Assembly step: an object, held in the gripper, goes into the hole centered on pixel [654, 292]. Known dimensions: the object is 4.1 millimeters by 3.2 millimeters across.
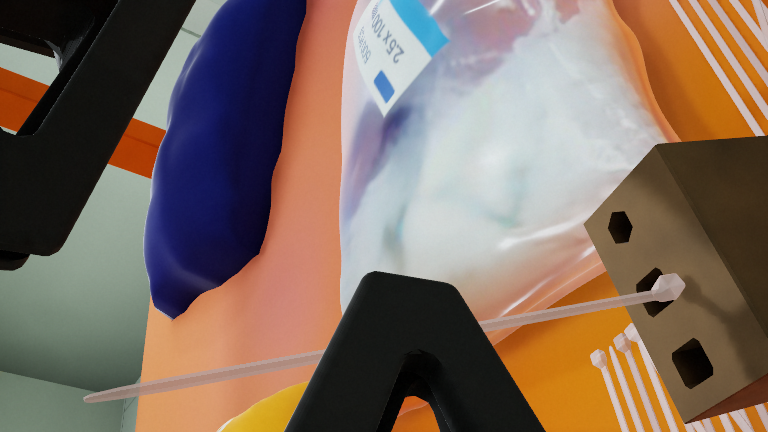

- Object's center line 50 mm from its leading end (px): (425, 331)
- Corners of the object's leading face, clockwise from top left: (677, 271), (688, 284), (677, 300), (666, 287)
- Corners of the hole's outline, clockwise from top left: (633, 286), (657, 265), (676, 299), (651, 319)
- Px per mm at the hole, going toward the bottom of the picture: 5.5
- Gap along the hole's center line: 1 mm
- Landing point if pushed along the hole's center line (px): (683, 284)
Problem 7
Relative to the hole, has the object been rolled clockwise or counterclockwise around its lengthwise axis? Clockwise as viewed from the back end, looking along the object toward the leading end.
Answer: Counterclockwise
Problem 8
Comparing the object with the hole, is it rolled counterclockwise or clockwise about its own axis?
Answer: Counterclockwise
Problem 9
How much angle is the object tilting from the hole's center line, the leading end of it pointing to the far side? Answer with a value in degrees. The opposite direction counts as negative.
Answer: 0
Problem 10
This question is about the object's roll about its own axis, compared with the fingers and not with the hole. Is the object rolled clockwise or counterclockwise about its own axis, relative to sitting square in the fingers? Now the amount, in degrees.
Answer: Counterclockwise, 10 degrees
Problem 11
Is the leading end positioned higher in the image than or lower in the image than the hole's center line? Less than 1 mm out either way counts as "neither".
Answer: neither
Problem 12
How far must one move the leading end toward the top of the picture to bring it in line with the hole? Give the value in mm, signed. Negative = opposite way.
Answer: 0
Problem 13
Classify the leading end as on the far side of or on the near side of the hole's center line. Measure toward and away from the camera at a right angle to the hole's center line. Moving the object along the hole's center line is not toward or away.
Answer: Near side
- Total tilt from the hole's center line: 1 degree
